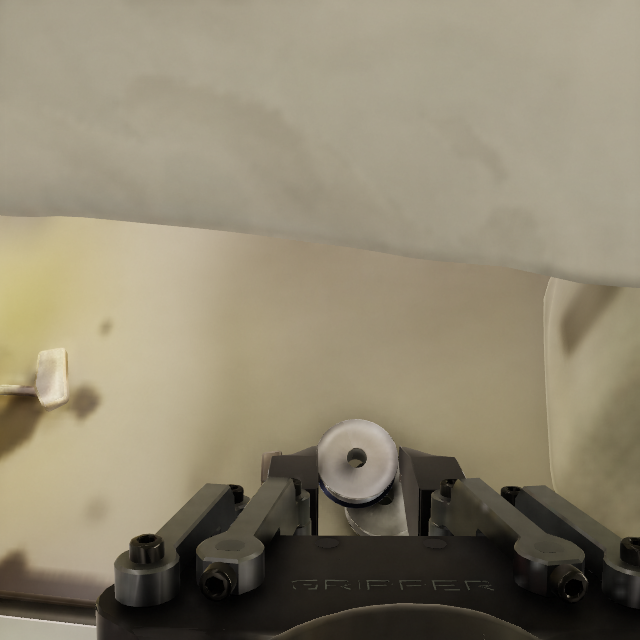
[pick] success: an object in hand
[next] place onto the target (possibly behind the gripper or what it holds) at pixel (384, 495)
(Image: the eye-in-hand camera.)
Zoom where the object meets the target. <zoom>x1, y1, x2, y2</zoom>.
<zoom>240, 350, 490, 600</zoom>
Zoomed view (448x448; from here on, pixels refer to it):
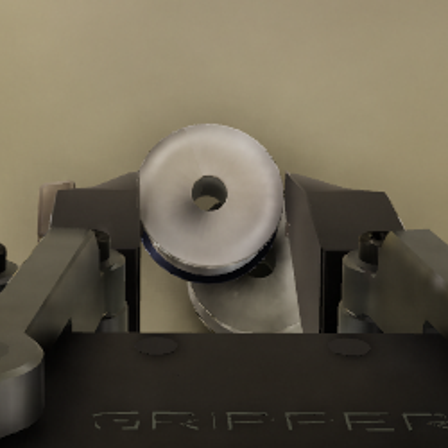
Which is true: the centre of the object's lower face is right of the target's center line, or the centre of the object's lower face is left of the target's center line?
left
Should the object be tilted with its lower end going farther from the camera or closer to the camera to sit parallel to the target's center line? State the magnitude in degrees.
1° closer
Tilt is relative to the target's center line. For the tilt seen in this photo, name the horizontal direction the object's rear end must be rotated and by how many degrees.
Left, 3°
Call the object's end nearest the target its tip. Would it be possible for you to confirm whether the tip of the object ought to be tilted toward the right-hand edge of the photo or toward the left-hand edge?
It ought to be tilted toward the right-hand edge.
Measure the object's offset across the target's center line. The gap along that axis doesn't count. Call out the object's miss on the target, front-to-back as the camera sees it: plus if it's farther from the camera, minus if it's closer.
+7.7 mm
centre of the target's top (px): (258, 260)
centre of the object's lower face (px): (206, 213)
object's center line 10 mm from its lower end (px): (209, 194)
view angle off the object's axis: 19°
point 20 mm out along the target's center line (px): (261, 221)
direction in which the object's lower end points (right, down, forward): [0.00, 0.50, 0.86]
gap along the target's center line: 0.0017 m
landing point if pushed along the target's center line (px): (207, 216)
